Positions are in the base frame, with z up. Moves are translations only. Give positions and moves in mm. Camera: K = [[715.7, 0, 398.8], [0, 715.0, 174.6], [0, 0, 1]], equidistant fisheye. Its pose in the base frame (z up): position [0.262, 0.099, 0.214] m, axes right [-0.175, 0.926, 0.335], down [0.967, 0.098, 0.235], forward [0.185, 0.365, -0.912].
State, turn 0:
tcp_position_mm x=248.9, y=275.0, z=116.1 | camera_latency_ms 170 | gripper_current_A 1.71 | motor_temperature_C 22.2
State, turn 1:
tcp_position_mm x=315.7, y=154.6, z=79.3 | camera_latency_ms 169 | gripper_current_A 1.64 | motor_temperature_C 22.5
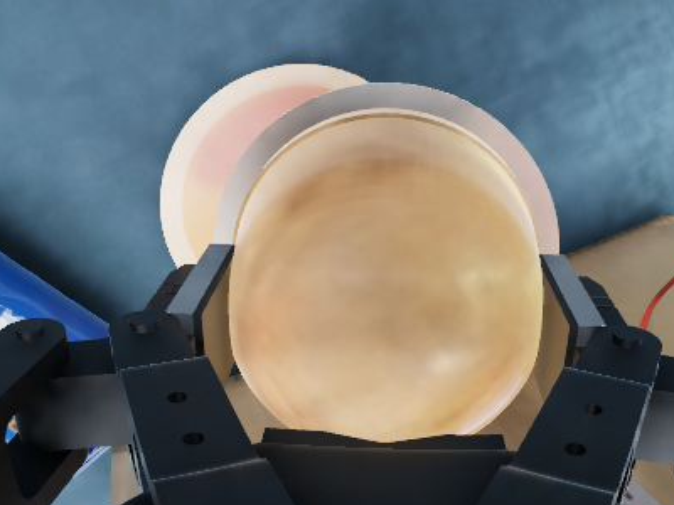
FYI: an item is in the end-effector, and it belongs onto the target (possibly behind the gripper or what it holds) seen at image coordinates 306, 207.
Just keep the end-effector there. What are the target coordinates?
x=315.7, y=154.6, z=79.3

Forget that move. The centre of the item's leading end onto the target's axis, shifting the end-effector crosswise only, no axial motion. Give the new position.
x=317.4, y=144.0, z=79.3

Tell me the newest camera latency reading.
169 ms

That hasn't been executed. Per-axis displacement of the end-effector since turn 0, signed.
x=66.8, y=-120.4, z=-36.8
